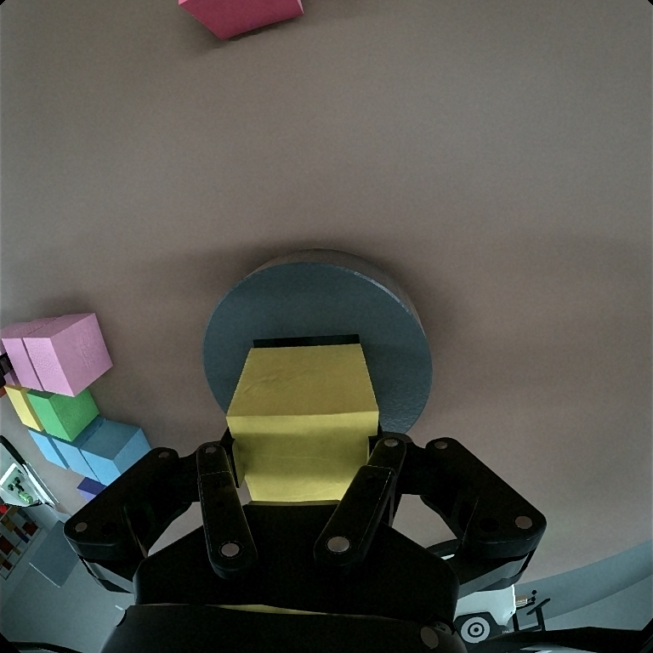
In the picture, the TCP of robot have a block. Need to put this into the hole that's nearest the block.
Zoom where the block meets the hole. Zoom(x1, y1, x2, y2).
zoom(200, 280, 420, 500)
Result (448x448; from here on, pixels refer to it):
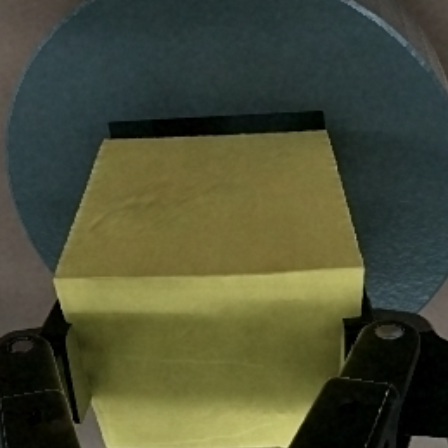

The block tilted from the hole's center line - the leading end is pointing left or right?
Left

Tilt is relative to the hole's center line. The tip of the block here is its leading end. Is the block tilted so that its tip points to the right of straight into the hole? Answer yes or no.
no

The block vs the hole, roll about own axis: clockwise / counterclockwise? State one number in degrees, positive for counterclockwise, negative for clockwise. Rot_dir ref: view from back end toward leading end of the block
-5

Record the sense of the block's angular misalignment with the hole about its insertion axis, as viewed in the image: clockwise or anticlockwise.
clockwise

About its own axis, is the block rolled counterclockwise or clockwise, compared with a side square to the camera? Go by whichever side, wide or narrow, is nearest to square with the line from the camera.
Counterclockwise

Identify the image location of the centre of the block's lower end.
(220, 223)

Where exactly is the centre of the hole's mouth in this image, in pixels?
(225, 208)

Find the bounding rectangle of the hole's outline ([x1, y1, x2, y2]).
[106, 110, 336, 284]

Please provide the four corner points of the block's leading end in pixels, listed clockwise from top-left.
(101, 138), (327, 128), (324, 293), (132, 299)

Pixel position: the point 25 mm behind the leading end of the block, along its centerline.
(218, 278)

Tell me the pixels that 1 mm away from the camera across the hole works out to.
2.6

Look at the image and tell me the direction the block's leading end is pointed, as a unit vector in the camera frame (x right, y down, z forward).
[-0.03, -0.42, 0.91]

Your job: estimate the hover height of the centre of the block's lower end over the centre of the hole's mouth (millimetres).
8

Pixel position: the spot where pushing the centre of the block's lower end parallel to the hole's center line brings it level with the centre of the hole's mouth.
(225, 208)

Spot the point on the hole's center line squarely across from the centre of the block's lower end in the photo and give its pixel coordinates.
(220, 223)

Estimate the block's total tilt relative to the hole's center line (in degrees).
9
